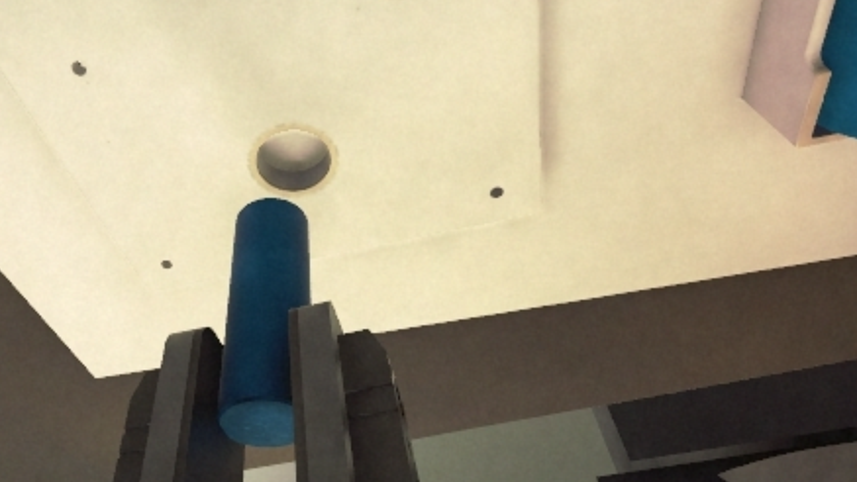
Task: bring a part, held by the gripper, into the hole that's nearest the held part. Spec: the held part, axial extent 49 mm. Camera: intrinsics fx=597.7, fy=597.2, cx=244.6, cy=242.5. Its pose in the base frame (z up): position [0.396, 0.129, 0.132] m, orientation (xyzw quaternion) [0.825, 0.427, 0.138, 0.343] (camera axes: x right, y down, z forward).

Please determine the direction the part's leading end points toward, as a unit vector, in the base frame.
[-0.01, -0.01, -1.00]
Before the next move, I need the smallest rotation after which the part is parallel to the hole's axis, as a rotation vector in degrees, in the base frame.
[1, 0, 0]
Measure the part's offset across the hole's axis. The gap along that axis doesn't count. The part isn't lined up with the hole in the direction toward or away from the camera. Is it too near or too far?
Too far
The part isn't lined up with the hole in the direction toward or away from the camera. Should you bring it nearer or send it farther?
Nearer
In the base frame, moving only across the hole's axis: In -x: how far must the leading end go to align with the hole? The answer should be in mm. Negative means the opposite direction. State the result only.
-0.7
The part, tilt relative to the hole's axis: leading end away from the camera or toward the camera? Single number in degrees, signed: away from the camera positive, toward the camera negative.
0
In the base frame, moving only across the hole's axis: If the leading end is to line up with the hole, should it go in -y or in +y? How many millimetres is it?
+y, 4.9 mm
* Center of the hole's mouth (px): (293, 162)
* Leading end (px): (272, 223)
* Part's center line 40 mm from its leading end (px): (267, 377)
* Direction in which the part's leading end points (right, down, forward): [0.05, -0.68, 0.73]
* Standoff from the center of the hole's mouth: 20.2 mm
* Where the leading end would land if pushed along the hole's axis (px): (274, 169)
